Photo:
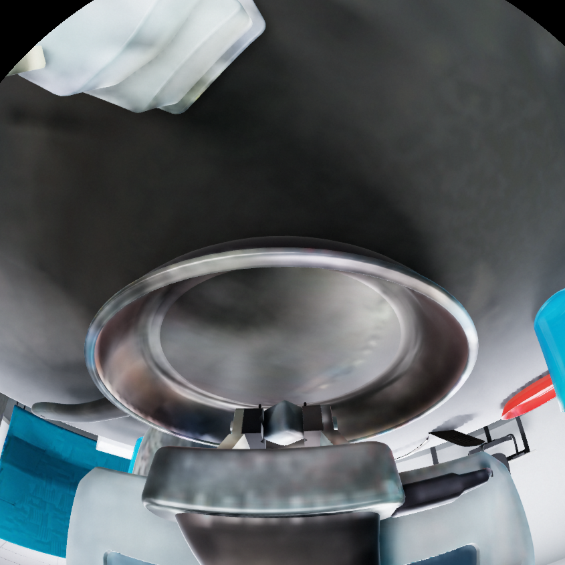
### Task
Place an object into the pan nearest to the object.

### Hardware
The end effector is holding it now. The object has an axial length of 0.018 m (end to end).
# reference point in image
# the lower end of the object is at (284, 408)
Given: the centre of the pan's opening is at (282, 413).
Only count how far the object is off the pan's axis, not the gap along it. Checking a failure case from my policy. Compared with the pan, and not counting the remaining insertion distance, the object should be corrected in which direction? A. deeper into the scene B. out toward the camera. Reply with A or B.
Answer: A
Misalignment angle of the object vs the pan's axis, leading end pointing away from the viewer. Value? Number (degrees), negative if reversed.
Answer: 9
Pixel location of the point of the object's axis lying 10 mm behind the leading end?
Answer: (284, 425)
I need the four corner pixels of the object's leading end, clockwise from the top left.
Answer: (262, 409), (284, 397), (306, 407), (284, 419)
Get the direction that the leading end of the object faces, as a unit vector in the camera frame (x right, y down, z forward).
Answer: [-0.05, -0.68, 0.73]
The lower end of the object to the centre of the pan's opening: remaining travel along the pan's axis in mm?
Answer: 4 mm
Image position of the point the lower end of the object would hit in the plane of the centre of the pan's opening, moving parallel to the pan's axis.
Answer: (284, 402)
